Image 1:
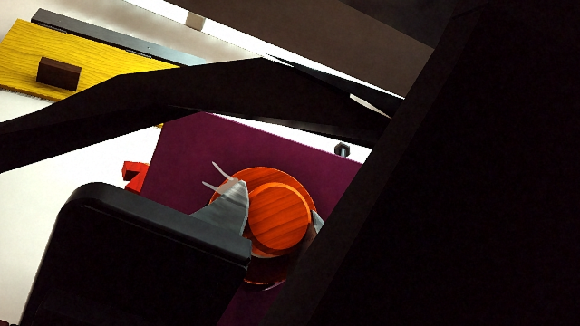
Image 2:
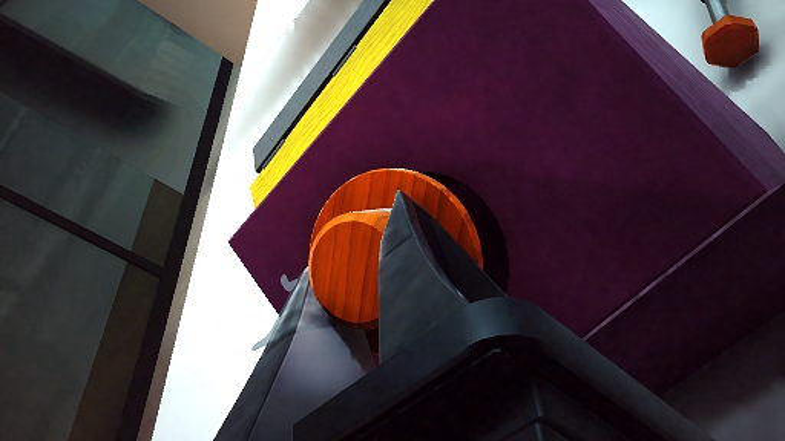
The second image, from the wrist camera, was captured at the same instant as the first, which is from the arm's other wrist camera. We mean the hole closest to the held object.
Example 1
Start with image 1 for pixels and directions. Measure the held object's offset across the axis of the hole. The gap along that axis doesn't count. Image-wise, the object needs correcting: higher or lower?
Lower
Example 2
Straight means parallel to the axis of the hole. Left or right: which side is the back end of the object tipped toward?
Right
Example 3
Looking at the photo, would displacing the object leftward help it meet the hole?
Yes
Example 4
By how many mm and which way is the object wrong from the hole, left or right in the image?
0.7 mm right
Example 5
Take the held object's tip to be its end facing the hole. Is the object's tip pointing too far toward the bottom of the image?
No
